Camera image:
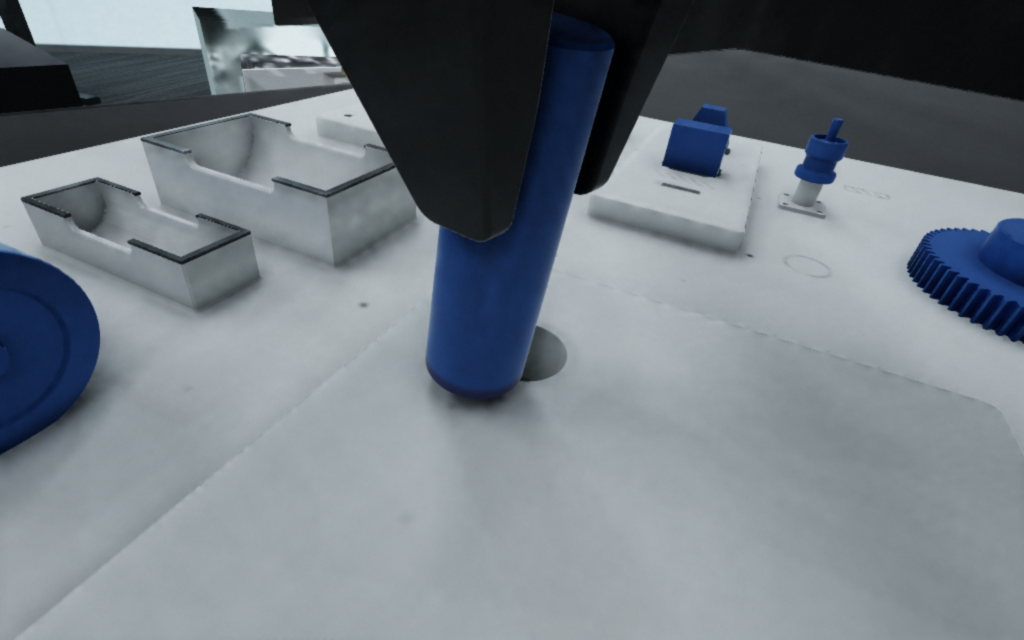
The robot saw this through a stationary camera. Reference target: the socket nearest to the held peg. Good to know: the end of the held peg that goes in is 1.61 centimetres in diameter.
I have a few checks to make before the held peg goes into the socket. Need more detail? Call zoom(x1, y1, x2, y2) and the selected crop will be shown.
zoom(270, 200, 630, 560)
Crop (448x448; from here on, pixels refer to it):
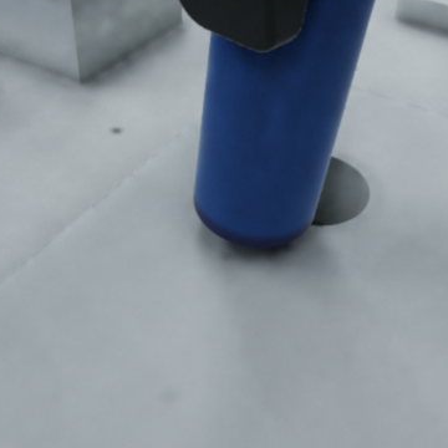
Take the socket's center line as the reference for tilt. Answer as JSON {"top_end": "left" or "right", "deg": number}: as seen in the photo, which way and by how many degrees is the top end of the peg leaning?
{"top_end": "right", "deg": 5}
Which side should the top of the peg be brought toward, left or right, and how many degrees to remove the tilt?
Left, 5°
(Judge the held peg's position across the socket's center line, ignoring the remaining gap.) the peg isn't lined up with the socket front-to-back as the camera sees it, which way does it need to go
back, away from the camera
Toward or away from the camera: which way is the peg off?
Toward the camera
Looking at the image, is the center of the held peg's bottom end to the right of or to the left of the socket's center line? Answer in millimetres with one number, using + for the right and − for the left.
-8
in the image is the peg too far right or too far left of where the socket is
too far left
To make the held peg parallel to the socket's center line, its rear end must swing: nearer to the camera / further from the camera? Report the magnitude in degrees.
Further, 5°
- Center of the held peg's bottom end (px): (254, 203)
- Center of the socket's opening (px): (312, 185)
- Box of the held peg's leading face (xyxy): [193, 162, 314, 250]
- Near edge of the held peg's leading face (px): (246, 249)
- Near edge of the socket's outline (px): (310, 224)
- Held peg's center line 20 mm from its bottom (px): (279, 78)
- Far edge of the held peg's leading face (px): (261, 163)
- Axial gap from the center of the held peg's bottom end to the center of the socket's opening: 3 mm
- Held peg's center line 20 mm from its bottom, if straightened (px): (264, 68)
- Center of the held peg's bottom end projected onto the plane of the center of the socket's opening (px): (253, 220)
